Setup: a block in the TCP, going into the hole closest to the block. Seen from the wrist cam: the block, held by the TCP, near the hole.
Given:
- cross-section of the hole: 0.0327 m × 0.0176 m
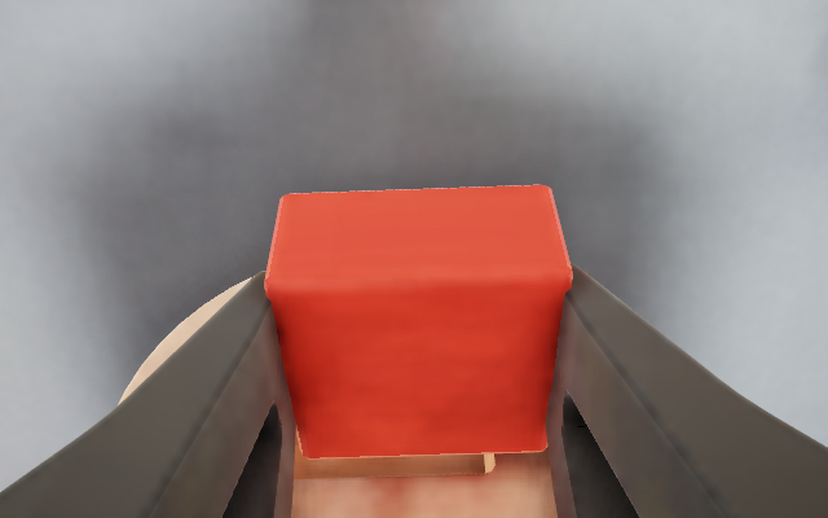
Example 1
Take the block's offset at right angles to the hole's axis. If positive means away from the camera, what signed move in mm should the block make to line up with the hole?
+3 mm
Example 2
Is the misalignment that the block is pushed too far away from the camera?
No
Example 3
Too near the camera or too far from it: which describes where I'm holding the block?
Too near the camera.
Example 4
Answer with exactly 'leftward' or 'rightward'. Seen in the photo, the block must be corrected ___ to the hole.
leftward
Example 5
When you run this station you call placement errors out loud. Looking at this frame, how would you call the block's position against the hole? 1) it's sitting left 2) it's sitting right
2
